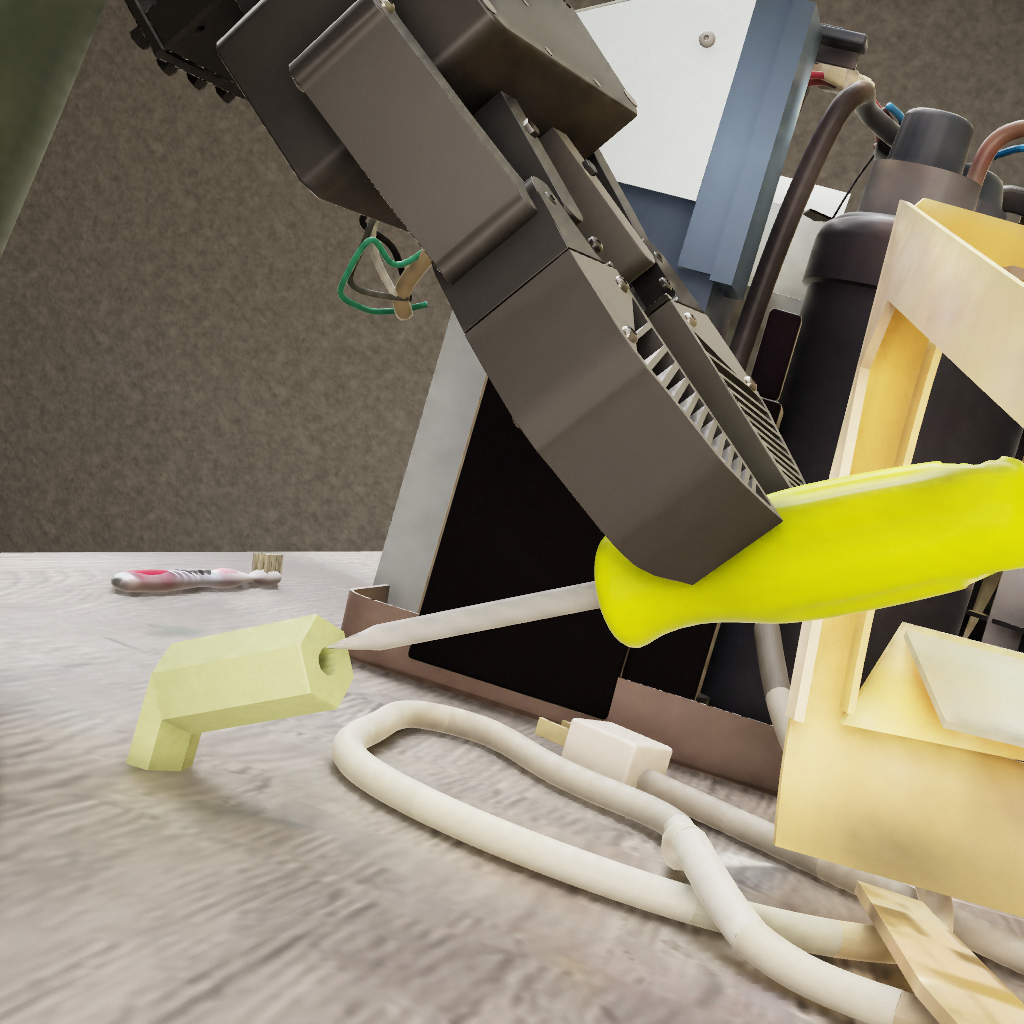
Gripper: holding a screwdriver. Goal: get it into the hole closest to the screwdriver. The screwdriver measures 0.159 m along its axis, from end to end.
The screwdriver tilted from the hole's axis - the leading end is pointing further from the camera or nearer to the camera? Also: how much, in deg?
0 degrees
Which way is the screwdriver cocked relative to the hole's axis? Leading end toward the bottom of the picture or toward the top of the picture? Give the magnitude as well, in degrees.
0 degrees
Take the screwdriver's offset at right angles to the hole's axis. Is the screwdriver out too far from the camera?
Yes
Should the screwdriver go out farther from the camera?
No
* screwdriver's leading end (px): (332, 646)
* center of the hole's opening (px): (327, 661)
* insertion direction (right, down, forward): [-0.88, 0.19, 0.44]
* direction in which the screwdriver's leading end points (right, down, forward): [-0.88, 0.20, 0.43]
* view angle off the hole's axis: 57 degrees
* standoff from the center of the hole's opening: 1 mm
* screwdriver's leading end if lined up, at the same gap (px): (333, 660)
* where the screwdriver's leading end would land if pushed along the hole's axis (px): (327, 647)
